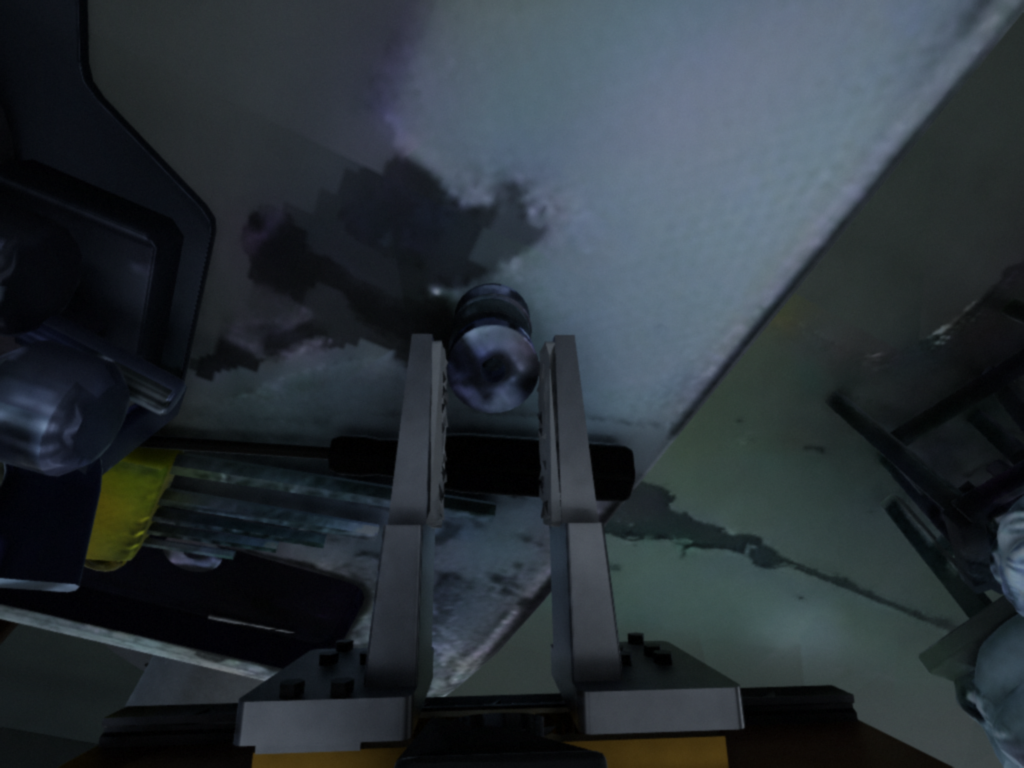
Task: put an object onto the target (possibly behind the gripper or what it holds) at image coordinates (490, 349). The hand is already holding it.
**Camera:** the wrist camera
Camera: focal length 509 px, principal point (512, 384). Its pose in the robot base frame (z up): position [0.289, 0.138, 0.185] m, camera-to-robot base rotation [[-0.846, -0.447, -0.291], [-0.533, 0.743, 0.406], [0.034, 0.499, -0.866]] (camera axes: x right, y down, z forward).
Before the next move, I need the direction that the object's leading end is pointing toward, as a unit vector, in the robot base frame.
[-0.09, 0.17, -0.98]

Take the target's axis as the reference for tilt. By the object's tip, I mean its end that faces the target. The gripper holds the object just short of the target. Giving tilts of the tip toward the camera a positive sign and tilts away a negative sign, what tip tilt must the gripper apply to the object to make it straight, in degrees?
+11°

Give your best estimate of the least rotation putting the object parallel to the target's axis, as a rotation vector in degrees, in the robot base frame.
[-10, -5, 0]

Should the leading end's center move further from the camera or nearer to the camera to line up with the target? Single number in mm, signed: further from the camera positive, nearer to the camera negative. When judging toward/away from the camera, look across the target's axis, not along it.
0

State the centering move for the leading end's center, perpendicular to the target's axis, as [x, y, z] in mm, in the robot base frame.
[0.5, 0.0, 0.0]
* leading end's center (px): (492, 359)
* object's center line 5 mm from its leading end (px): (492, 365)
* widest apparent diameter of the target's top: 84 px
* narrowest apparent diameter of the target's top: 75 px
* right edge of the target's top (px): (533, 349)
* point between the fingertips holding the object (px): (493, 351)
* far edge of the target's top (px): (490, 386)
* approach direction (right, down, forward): [-0.03, -0.50, 0.87]
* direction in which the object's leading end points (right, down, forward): [-0.05, -0.33, 0.94]
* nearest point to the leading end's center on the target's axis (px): (490, 359)
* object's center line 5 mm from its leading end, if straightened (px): (492, 369)
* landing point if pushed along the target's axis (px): (492, 350)
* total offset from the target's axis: 0 mm
